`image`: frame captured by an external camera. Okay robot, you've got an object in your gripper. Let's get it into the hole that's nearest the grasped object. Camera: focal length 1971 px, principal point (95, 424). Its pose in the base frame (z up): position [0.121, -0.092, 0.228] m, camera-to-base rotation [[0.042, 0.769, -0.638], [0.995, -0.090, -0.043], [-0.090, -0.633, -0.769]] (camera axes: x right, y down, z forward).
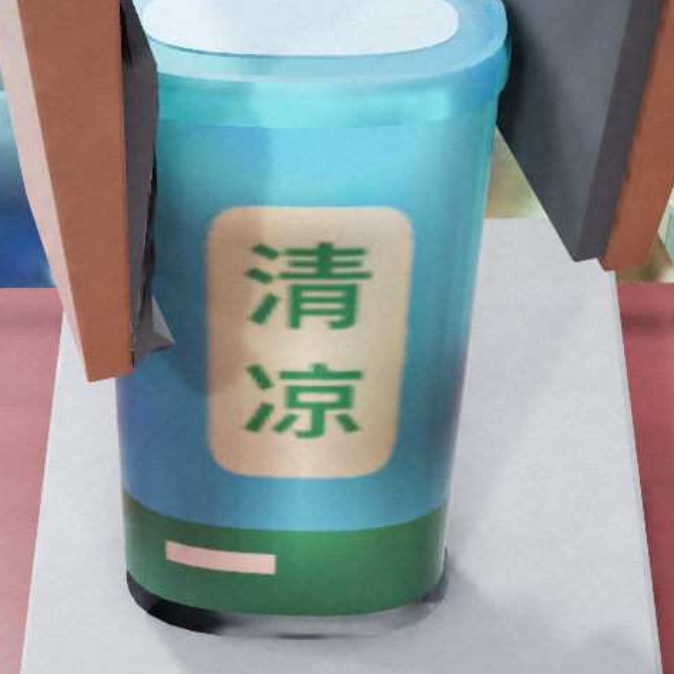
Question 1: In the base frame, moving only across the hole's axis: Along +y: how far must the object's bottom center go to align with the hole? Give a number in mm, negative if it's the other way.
0.4

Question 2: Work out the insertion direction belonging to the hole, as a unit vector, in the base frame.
[0.00, 0.00, -1.00]

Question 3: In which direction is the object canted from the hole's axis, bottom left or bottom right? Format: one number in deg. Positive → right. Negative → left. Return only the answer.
-2

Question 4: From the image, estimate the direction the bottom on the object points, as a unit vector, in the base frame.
[0.09, -0.05, -0.99]

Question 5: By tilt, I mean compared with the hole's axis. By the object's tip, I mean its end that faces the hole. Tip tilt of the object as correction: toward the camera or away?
As correction, the tip should be tilted 5° away from the camera.

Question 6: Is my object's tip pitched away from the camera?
No.

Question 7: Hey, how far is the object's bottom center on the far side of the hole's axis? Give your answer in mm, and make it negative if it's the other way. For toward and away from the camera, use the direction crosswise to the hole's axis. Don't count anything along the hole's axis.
-0.1

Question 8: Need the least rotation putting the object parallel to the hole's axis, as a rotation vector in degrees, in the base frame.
[3, 5, 0]
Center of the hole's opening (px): (286, 564)
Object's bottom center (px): (282, 548)
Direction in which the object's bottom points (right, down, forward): [0.05, 0.70, 0.71]
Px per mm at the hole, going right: 8.1
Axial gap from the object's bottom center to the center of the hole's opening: 3.5 mm
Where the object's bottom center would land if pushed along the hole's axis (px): (283, 565)
